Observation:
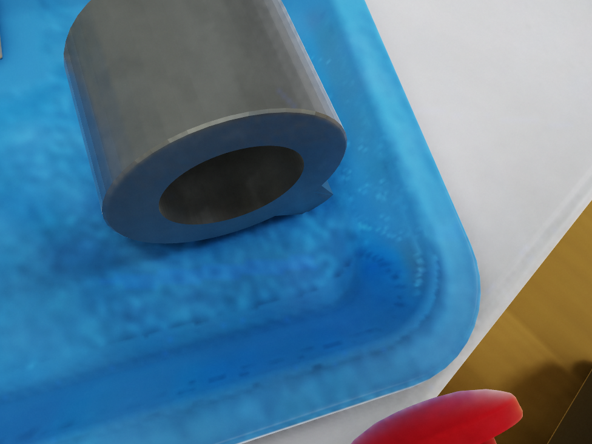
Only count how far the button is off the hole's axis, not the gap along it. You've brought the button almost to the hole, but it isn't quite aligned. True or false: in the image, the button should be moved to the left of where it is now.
True

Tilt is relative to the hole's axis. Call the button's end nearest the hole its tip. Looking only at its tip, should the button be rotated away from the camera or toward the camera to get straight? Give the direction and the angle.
Toward the camera, 4.6°

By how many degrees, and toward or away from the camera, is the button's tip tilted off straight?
4.6 degrees, away from the camera.

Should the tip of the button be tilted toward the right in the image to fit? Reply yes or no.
no

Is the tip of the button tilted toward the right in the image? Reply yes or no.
yes

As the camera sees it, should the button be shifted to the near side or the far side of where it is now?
the far side

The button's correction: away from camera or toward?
Away from the camera.

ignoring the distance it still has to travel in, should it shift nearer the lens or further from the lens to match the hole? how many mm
further from the lens, 10 mm
